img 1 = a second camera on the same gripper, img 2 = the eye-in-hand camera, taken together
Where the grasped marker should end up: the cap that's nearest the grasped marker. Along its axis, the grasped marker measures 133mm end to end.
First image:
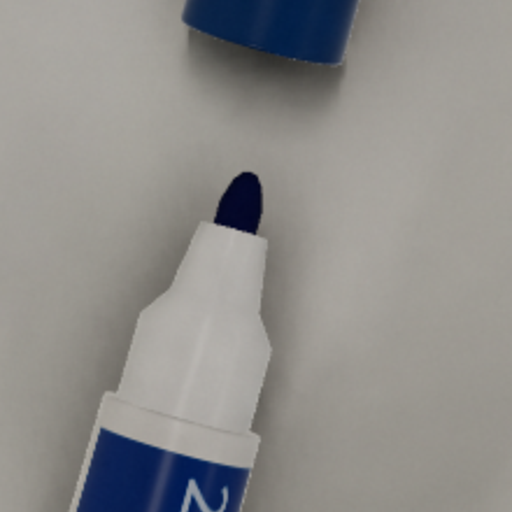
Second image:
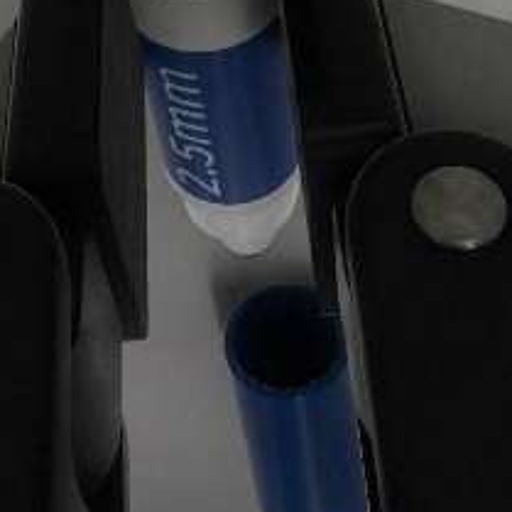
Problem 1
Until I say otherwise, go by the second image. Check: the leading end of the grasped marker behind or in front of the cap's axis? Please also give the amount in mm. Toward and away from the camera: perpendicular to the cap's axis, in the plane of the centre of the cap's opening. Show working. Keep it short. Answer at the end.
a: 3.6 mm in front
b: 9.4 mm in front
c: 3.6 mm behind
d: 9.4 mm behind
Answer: The second image: leading end at [251, 249], cap at [286, 337]
The first image: leading end at [250, 171], cap at [260, 42]
Let g be the gap along the axis, d the offset away from the second image's camera, and s the offset to the right in the second image
s ≈ -2.4 mm
In the second image it looks 10.4 mm out along the axis: 0.58 g + 0.82 d + 0.01 s = 10.4
In the first image it looks 12.5 mm out along the axis: 1.0 g - 0.1 d = 12.5
Solving: g = 12.9 mm, d = 3.6 mm
So: c

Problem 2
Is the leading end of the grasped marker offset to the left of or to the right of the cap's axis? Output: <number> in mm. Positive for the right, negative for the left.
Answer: -2.4

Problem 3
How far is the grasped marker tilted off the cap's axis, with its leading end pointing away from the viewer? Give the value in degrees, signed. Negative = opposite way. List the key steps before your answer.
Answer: If it were straight, the grasped marker would be seen about 39° from end-on
It's seen about 25° from end-on
Its rear end leans 39 - 25 = 14° toward the viewer, so its leading end points away from the viewer
So: 14
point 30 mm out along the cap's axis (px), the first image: [179, 340]
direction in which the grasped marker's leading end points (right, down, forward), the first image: [0.27, -0.94, 0.20]
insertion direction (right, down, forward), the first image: [0.26, -0.96, -0.05]
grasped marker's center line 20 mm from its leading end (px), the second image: [237, 168]
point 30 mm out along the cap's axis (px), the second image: [256, 171]
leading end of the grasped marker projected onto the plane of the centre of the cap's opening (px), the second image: [263, 315]
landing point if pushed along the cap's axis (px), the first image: [285, 45]

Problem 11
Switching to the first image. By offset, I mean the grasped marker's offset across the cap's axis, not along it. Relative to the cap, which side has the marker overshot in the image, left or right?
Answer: Right

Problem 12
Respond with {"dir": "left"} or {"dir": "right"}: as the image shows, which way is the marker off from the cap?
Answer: {"dir": "right"}
